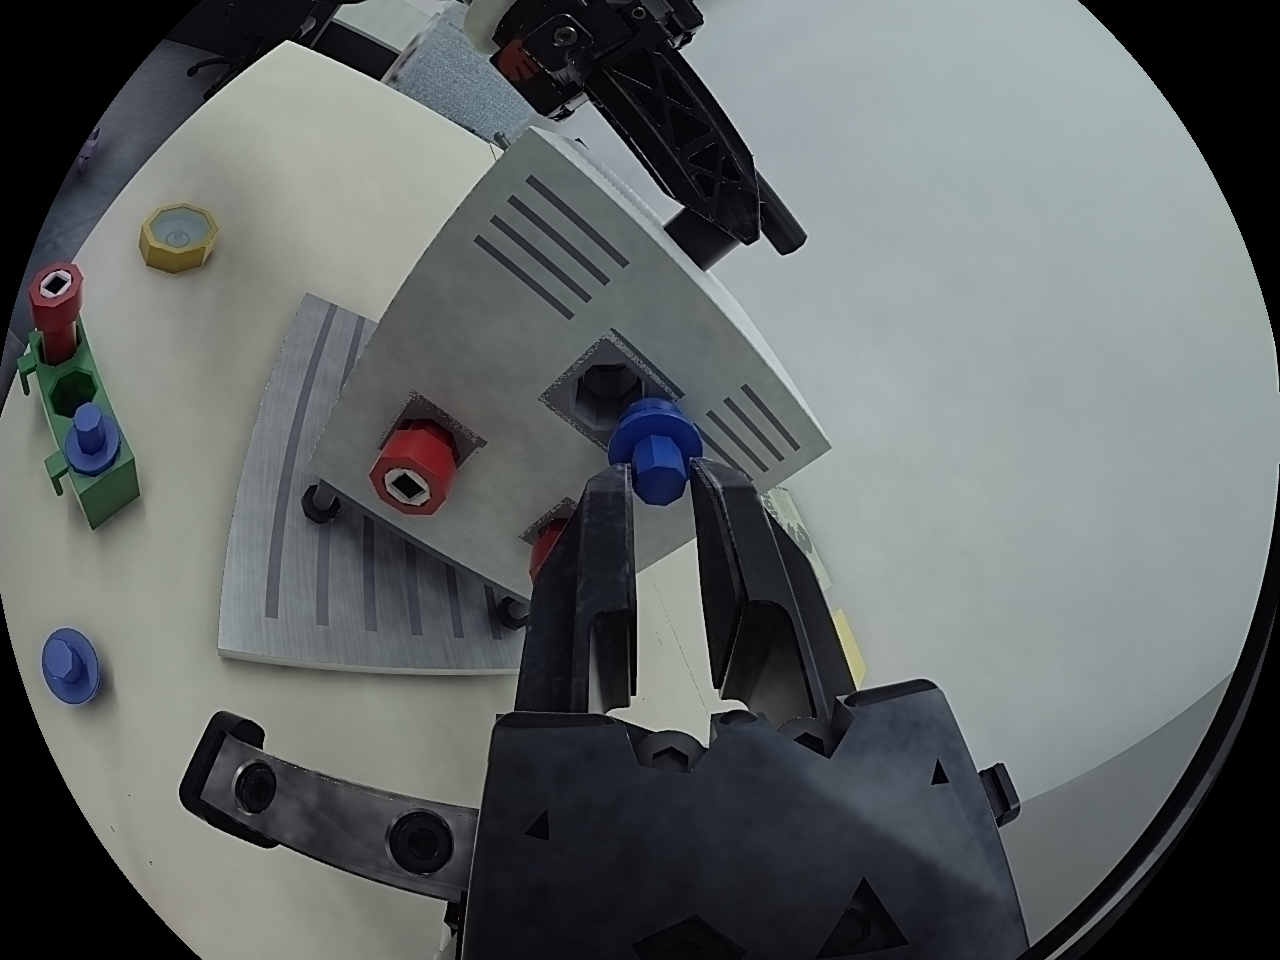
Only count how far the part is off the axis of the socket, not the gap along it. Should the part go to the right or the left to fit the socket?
It should go to the left.

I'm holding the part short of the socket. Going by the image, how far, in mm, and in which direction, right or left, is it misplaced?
11.0 mm, right

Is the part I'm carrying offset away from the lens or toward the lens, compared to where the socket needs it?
It's offset away from the lens.

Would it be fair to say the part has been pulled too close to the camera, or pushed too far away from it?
pushed

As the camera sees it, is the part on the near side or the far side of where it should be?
the far side

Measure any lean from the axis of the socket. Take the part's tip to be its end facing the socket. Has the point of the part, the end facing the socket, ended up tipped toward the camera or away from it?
Away from it
